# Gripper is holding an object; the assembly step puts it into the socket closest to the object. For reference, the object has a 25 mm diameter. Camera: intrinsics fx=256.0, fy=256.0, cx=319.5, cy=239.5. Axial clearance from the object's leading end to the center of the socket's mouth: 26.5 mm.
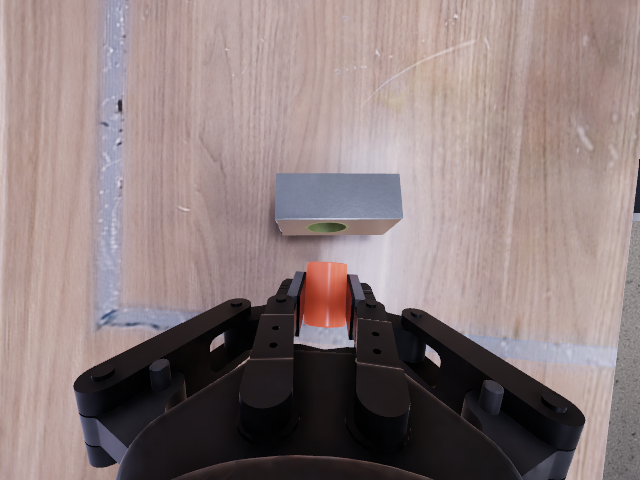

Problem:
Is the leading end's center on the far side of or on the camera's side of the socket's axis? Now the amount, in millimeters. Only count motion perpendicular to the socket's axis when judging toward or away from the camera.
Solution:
Unclear from this view: probably between 22.0 mm to the camera's side and 11.0 mm to the camera's side. A closer look or another angle would help.
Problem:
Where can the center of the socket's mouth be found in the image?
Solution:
(326, 227)
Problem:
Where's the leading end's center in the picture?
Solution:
(327, 263)
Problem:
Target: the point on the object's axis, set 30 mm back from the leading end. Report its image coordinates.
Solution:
(324, 314)
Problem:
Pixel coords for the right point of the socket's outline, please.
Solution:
(346, 227)
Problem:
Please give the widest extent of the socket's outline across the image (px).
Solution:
38 px
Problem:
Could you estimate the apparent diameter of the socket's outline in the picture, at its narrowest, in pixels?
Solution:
10 px
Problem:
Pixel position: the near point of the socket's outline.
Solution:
(326, 222)
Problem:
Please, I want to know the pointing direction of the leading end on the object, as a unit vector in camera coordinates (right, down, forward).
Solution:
[0.05, -0.98, 0.18]
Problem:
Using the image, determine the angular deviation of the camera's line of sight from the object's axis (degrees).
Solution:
85°
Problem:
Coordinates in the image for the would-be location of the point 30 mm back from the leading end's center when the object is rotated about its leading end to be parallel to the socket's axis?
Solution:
(328, 314)
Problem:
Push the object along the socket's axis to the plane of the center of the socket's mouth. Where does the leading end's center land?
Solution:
(326, 222)
